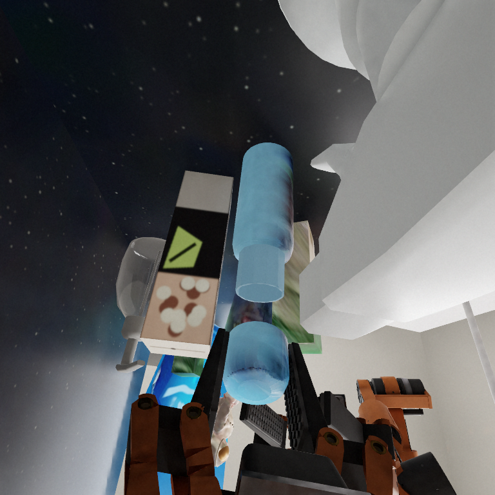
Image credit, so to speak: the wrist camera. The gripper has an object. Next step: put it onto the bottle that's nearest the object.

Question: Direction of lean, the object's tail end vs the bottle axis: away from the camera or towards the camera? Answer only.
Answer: towards

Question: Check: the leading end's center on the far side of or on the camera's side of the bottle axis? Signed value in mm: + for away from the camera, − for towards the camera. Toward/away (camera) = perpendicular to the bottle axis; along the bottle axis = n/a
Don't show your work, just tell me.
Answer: 9

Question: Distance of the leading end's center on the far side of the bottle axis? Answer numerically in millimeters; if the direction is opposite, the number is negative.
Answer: 9

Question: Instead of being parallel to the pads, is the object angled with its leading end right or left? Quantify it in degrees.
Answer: 0°

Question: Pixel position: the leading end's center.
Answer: (257, 343)

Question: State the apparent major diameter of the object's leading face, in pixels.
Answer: 61 px

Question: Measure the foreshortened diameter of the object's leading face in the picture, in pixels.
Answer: 42 px

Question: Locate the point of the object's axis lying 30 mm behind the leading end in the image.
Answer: (254, 386)

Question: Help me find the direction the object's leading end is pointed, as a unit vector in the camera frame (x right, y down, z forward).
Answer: [0.08, -0.50, 0.86]

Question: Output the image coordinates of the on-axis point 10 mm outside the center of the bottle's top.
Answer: (259, 307)

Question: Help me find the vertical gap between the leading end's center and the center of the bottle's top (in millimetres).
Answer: 31 mm

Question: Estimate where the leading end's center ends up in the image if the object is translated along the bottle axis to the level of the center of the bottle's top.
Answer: (259, 298)

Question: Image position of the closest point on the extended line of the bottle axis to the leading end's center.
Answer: (257, 340)
